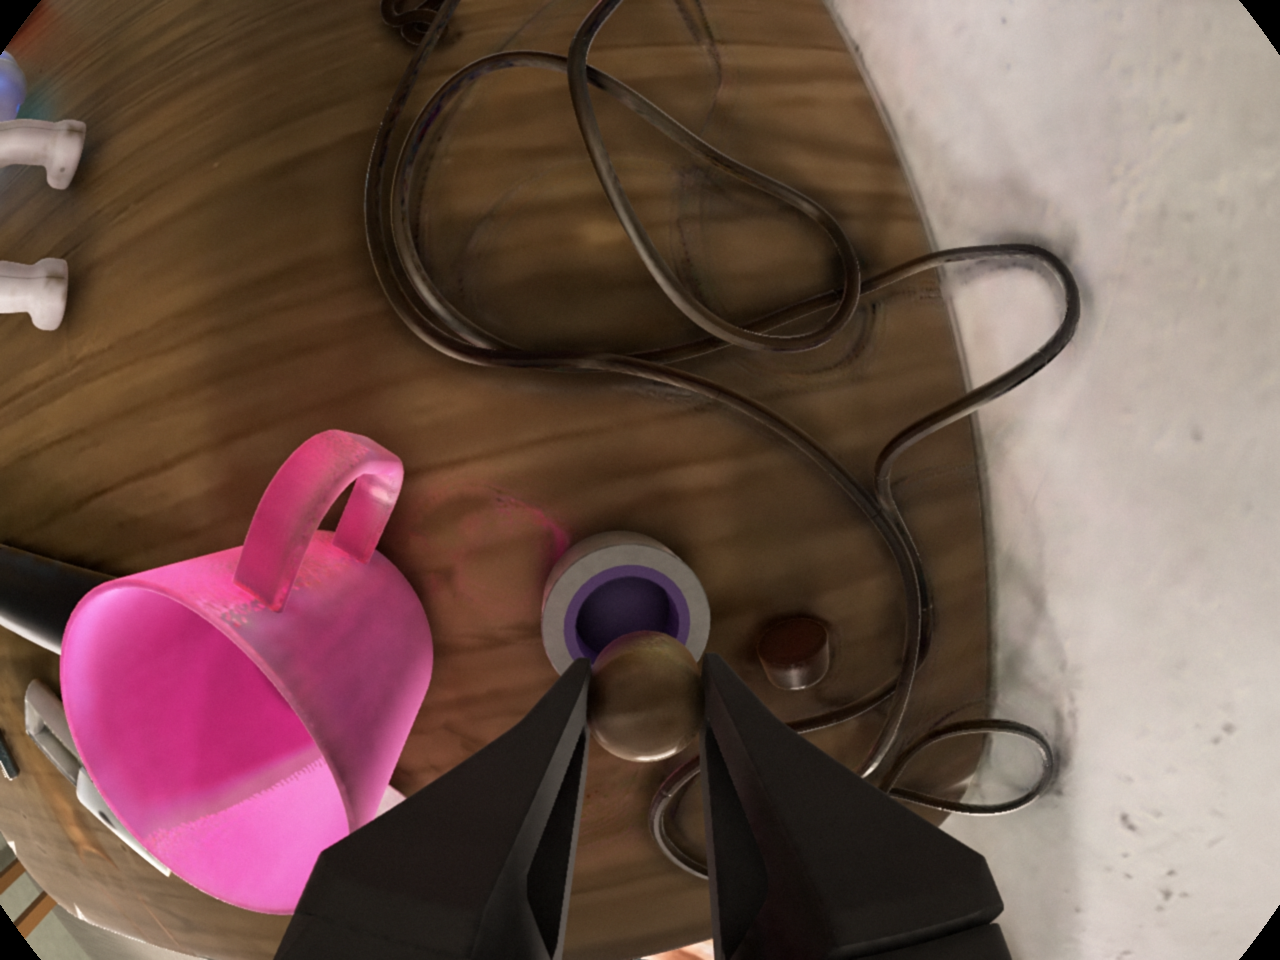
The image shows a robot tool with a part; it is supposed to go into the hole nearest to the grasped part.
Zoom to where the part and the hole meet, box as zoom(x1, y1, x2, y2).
zoom(500, 560, 770, 830)
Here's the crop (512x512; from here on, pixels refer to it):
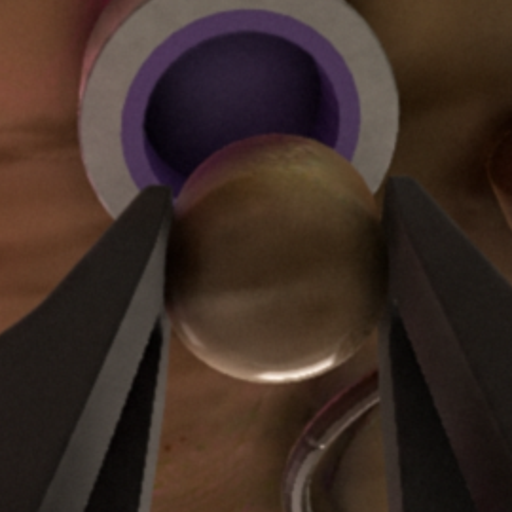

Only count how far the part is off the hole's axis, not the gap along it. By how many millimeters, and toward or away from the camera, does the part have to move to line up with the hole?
2.3 mm toward the camera.

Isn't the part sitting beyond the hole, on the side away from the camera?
Yes

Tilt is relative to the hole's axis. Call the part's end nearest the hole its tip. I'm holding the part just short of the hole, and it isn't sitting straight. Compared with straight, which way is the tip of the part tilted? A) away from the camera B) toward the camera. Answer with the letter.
A

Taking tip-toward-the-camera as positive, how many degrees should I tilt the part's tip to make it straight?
11 degrees

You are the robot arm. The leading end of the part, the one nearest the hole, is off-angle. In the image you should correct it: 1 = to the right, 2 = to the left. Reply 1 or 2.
2

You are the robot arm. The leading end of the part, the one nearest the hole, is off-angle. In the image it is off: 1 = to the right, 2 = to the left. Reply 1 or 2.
1
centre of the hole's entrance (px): [242, 127]
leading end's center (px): [274, 231]
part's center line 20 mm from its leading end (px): [274, 285]
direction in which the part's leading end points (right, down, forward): [0.01, 0.08, 1.00]
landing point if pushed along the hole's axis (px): [239, 143]
